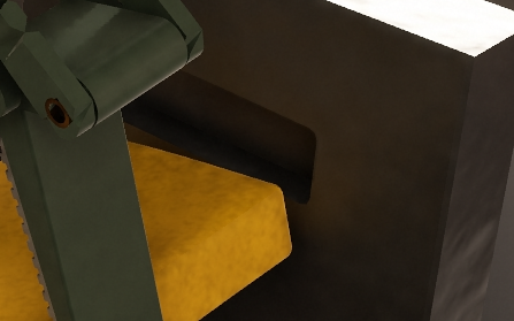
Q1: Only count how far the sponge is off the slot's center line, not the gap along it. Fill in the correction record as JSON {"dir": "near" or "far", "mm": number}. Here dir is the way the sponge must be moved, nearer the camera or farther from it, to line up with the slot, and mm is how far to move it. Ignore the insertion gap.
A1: {"dir": "near", "mm": 11.7}

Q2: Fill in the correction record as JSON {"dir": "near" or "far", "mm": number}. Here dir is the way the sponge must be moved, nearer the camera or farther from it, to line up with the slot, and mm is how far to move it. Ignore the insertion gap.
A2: {"dir": "near", "mm": 11.7}

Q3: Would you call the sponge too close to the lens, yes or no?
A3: No

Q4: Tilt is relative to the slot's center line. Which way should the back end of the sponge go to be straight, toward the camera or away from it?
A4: Toward the camera, by 7°.

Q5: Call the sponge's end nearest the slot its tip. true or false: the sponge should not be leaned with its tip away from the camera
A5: false

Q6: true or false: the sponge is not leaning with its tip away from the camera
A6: true

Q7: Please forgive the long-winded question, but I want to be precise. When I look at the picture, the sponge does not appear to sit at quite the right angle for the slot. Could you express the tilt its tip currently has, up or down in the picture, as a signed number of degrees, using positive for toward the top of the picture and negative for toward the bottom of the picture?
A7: +4°

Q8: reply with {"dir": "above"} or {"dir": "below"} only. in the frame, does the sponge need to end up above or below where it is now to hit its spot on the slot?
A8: {"dir": "above"}

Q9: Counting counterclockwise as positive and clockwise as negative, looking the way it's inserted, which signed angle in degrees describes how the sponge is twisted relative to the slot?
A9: 12°
